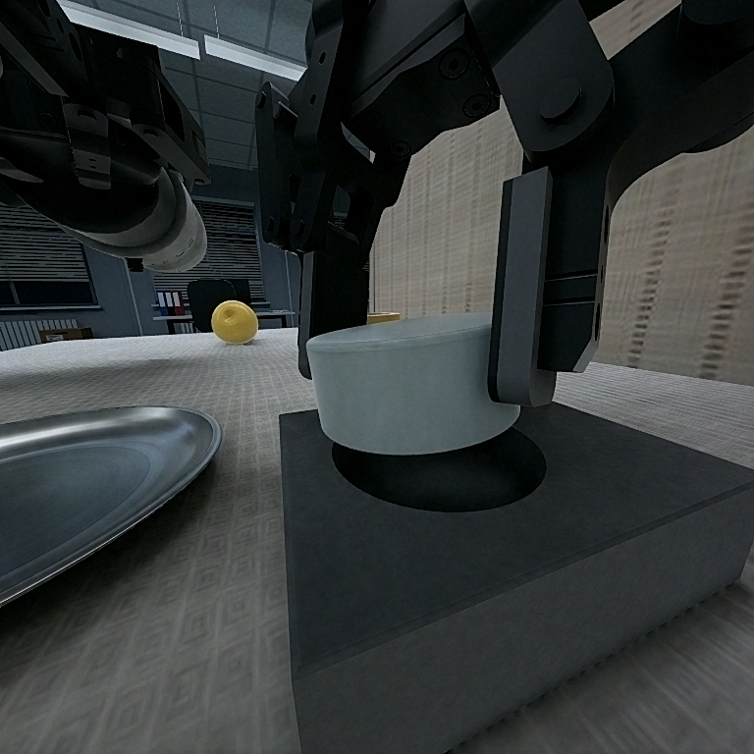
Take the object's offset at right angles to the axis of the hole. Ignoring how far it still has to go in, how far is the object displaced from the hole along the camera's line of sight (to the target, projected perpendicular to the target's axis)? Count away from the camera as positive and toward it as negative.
+3.2 mm
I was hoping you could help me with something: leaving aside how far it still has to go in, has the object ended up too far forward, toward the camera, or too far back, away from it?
back
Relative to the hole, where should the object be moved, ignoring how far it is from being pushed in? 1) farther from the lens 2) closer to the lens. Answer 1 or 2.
2
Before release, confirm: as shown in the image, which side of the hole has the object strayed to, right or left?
Left
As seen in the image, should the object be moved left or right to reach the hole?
Right
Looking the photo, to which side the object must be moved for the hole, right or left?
Right
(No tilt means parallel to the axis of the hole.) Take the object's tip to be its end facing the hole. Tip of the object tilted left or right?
Right
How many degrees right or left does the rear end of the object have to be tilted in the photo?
6° right.
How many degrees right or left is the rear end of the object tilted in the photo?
6° left.
